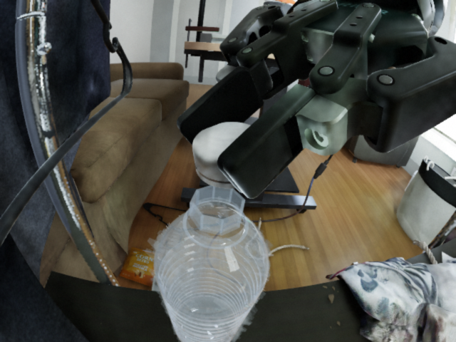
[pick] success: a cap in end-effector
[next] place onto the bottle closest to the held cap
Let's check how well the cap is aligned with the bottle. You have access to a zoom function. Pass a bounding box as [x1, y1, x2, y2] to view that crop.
[140, 110, 300, 270]
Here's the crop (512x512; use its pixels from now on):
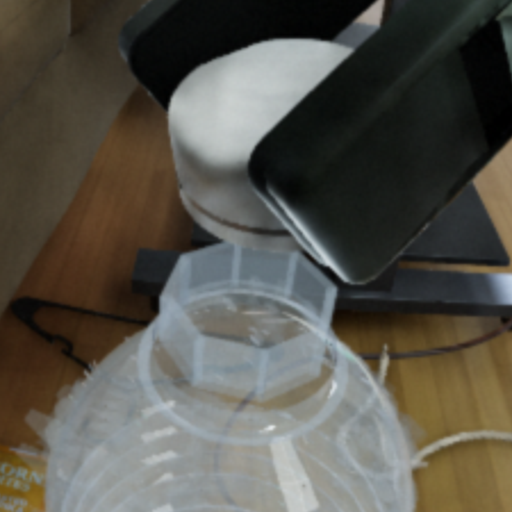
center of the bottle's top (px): (250,292)
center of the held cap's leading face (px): (290,170)
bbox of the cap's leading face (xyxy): [179, 106, 402, 253]
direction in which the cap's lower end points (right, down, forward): [0.06, 0.74, 0.67]
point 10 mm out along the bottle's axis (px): (257,229)
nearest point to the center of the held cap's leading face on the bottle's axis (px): (260,204)
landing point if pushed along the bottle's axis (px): (278,255)
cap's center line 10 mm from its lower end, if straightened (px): (300,99)
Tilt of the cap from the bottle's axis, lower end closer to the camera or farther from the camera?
farther
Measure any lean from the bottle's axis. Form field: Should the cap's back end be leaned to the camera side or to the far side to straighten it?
The back end should be leaned 10° to the far side.
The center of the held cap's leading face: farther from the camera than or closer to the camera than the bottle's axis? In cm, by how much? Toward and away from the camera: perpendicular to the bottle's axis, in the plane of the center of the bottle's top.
0.84 cm farther
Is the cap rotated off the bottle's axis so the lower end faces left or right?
right
